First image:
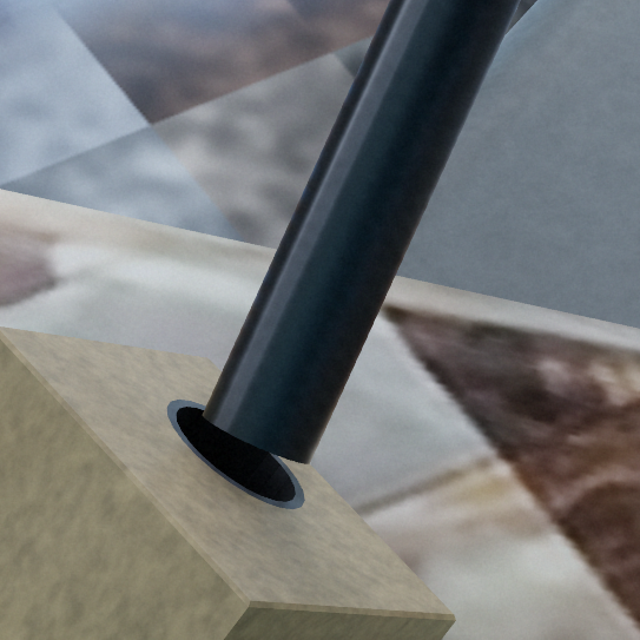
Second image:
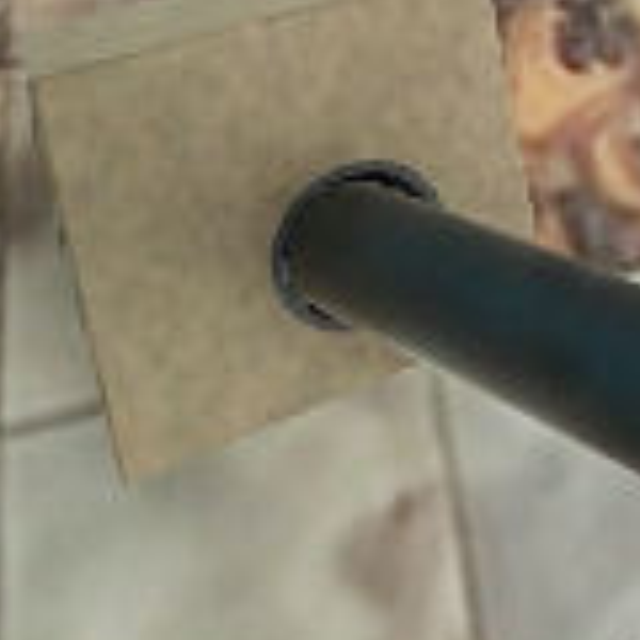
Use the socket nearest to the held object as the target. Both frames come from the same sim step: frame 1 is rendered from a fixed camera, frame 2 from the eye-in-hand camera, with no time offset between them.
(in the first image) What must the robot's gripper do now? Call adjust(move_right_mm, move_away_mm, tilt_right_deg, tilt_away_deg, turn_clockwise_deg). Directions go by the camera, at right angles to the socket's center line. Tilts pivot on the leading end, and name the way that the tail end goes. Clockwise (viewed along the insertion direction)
adjust(-1.0, 4.3, 12, -10, 0)
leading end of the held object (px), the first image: [256, 438]
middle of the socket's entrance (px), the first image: [236, 453]
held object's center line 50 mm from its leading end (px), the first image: [395, 131]
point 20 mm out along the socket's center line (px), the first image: [313, 351]
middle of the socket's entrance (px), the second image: [362, 246]
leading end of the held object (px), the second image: [345, 243]
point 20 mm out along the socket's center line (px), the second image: [399, 290]
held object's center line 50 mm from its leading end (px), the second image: [568, 342]
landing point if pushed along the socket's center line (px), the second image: [337, 232]
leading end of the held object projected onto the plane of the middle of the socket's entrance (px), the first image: [236, 465]
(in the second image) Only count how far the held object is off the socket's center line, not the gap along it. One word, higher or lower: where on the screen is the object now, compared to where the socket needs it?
higher
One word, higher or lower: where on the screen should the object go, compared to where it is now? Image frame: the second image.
lower
